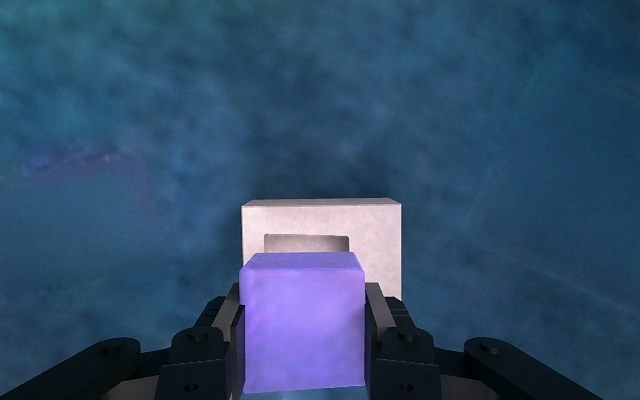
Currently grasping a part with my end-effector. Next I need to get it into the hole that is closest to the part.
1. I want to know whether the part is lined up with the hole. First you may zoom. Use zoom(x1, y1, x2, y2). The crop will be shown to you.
zoom(210, 190, 410, 390)
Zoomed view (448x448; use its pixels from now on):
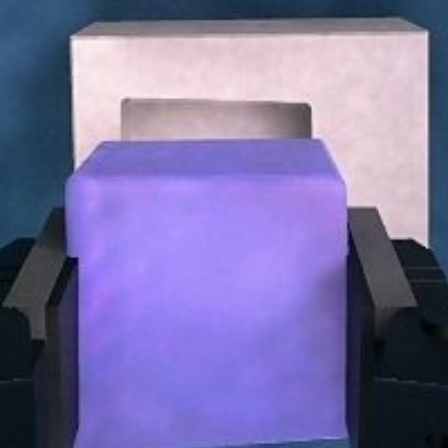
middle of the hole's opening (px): [216, 190]
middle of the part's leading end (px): [215, 243]
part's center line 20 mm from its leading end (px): [213, 280]
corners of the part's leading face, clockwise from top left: [94, 141], [326, 129], [335, 345], [106, 357]
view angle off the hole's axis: 14.1°
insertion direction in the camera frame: [-0.01, -0.08, 1.00]
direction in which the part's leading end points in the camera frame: [-0.01, -0.05, 1.00]

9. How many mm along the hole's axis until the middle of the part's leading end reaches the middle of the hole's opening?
Unclear when looking along the axis: roughly 46 to 70 mm. A side view would help.
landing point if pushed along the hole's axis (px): [221, 165]

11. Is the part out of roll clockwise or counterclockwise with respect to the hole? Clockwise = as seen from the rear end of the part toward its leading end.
counterclockwise

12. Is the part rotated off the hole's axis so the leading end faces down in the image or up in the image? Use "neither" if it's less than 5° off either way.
neither

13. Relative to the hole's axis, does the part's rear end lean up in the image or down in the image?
up

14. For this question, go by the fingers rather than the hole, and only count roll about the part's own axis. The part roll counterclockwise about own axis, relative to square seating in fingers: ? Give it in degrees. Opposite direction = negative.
2.8

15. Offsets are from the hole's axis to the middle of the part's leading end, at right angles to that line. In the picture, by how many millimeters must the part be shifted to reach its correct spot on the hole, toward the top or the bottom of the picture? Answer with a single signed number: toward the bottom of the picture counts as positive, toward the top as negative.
+5.6 mm

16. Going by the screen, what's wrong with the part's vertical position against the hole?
It's high
